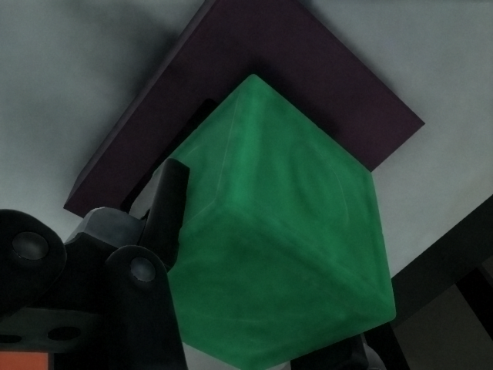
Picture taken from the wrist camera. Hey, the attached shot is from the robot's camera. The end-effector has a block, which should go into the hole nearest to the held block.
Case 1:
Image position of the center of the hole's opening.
(222, 195)

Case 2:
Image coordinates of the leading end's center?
(259, 171)

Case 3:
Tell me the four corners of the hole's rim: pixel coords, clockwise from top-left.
(208, 95), (325, 182), (232, 269), (117, 207)

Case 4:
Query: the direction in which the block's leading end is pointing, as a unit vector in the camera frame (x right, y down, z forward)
[0.10, -0.67, 0.73]

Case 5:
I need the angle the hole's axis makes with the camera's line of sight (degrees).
35 degrees

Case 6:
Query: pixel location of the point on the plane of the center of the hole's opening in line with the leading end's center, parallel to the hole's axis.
(255, 154)

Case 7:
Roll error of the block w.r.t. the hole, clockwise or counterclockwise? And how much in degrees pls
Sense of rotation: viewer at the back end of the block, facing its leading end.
Clockwise, 1 degree

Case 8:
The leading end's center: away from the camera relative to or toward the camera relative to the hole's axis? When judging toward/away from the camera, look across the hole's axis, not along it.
Toward

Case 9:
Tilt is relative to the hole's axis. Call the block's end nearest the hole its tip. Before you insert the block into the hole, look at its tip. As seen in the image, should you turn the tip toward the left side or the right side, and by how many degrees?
The left side, 12 degrees

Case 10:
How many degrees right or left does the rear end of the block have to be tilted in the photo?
12° right.

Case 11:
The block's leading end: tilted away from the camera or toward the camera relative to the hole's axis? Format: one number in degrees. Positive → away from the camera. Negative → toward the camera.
-8

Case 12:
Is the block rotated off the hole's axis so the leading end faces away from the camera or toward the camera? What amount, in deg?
Toward, 8 degrees
